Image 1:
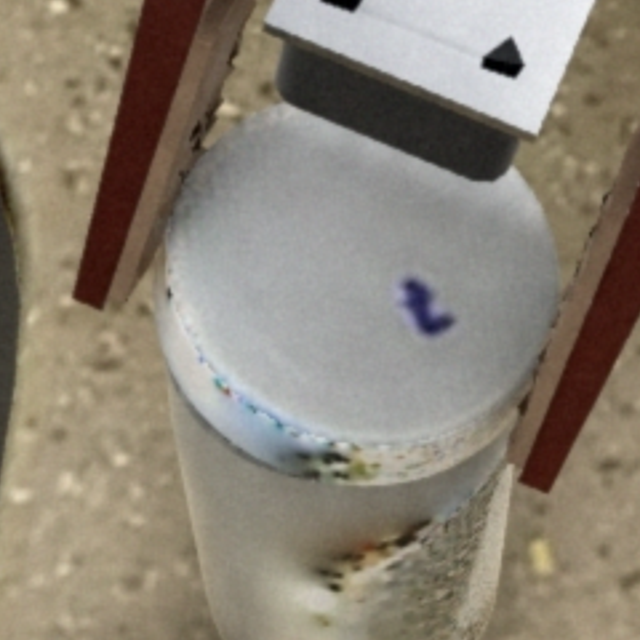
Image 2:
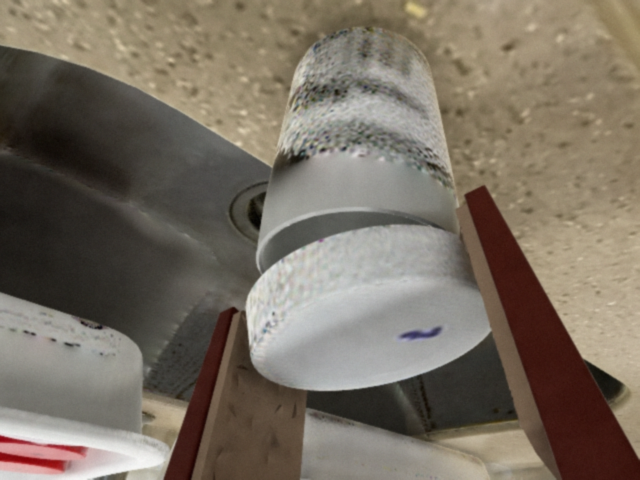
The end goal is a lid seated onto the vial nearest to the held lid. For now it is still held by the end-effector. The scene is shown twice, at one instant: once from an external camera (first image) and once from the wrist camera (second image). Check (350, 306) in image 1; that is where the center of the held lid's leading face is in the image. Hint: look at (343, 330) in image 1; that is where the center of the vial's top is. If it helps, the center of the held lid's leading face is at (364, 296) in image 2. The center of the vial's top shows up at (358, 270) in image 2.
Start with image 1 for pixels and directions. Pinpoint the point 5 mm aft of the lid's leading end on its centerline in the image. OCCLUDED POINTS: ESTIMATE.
(357, 285)
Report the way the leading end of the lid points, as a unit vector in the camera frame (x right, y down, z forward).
[-0.20, 0.43, 0.88]
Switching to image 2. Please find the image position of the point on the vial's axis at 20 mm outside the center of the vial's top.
(356, 375)
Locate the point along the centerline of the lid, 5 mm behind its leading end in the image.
(370, 320)
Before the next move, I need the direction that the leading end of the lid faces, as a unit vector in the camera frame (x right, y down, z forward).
[-0.15, -0.80, 0.58]
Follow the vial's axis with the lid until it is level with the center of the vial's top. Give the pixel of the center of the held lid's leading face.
(364, 269)
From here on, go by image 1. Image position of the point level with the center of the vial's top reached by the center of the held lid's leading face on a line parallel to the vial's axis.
(351, 335)
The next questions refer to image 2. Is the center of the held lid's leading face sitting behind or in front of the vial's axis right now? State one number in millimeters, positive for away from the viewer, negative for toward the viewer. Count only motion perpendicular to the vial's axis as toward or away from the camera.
0
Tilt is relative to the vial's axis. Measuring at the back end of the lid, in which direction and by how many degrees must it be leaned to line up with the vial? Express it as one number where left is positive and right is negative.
+12°
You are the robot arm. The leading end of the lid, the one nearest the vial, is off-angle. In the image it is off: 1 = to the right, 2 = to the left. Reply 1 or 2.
2
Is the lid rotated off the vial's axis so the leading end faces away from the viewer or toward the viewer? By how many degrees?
away, 2°
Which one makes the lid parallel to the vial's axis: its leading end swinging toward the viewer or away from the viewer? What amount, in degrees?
toward, 2°
